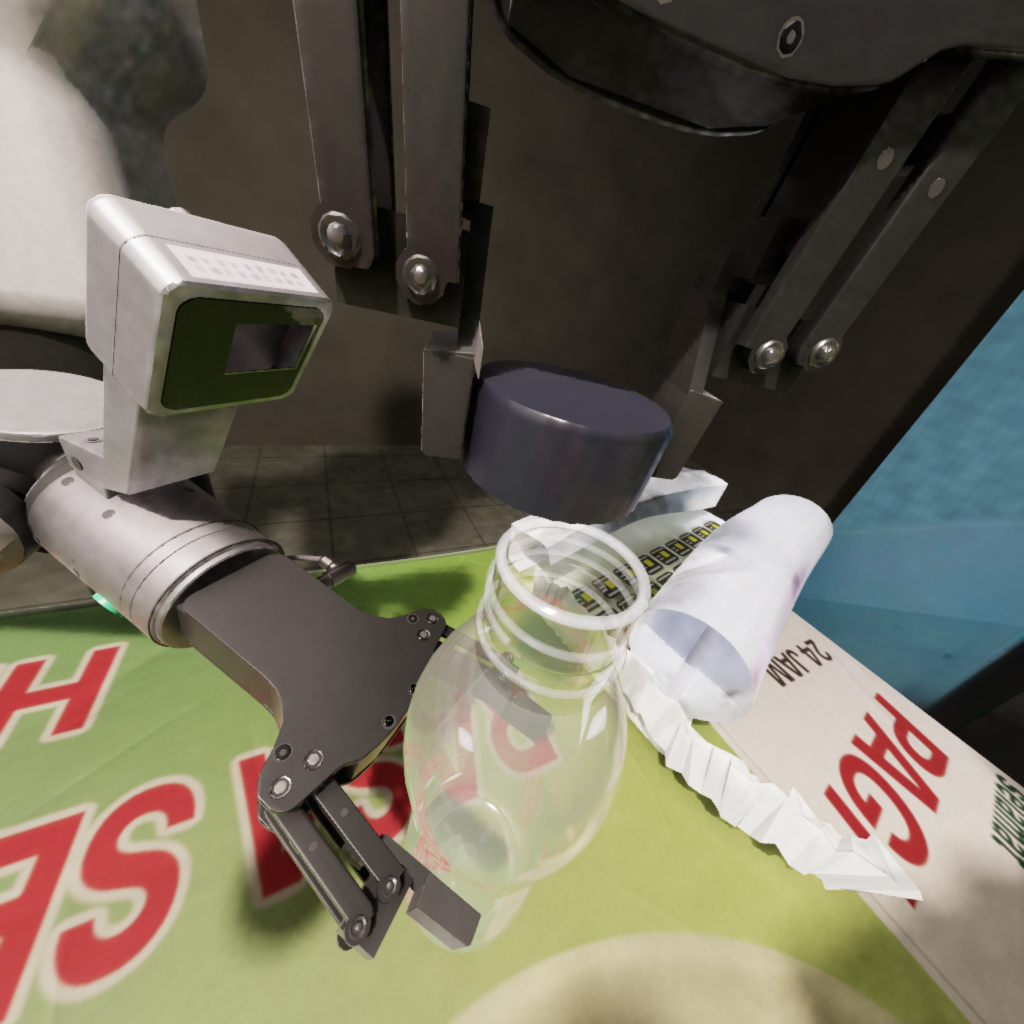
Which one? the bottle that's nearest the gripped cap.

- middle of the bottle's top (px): (574, 559)
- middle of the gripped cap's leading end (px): (550, 468)
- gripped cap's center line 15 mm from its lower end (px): (570, 404)
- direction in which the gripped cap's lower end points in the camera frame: [-0.21, 0.80, 0.57]
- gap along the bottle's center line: 13 mm
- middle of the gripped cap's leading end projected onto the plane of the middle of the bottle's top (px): (537, 516)
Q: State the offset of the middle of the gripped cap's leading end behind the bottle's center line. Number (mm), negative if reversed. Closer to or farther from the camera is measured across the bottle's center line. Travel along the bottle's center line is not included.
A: 12
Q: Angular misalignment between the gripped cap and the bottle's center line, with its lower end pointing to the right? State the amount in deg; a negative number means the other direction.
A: -2
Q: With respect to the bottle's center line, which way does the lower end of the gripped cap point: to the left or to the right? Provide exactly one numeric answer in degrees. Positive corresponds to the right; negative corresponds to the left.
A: -2
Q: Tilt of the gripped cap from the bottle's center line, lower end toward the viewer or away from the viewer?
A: away
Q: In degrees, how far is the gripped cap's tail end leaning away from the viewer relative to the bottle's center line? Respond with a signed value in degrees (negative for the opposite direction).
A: -2
